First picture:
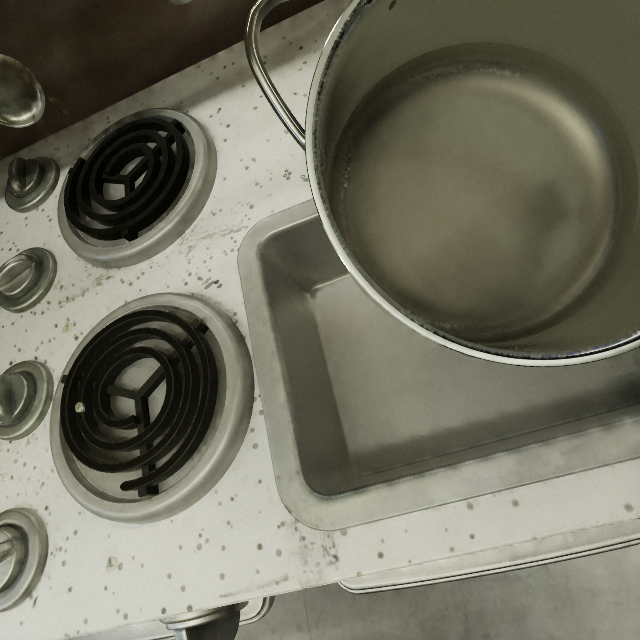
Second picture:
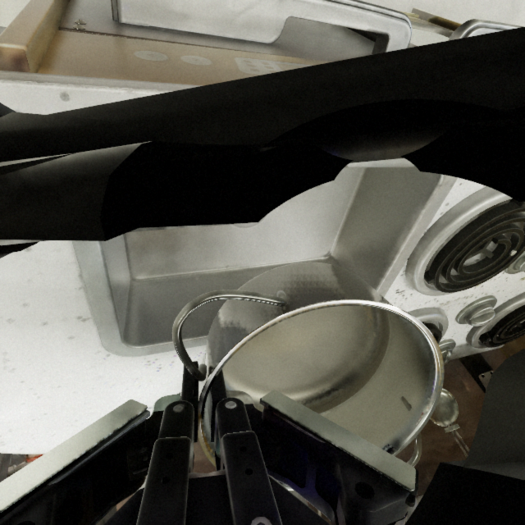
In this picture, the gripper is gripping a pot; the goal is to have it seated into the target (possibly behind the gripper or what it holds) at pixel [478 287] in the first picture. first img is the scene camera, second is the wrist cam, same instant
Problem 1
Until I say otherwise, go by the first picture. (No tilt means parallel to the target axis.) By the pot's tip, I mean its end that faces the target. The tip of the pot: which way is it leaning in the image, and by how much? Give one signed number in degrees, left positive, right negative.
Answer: 17°

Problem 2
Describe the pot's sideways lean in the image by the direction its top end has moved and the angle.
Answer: Right, 17°

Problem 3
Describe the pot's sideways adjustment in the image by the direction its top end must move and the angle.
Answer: Left, 17°

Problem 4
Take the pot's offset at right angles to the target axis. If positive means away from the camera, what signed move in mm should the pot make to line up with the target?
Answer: -15.6 mm

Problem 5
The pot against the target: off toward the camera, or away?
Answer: away

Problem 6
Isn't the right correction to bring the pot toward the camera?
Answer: Yes

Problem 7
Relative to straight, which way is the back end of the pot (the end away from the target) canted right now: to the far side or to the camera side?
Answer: Camera side

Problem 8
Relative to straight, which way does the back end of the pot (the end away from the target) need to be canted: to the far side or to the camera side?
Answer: Far side

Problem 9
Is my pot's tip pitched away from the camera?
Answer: Yes.

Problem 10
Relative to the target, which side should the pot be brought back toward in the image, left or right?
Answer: Right

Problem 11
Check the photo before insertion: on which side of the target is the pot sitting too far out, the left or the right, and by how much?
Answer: The left, 6.5 mm

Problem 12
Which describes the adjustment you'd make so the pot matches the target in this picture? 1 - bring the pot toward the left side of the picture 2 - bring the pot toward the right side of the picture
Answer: 2
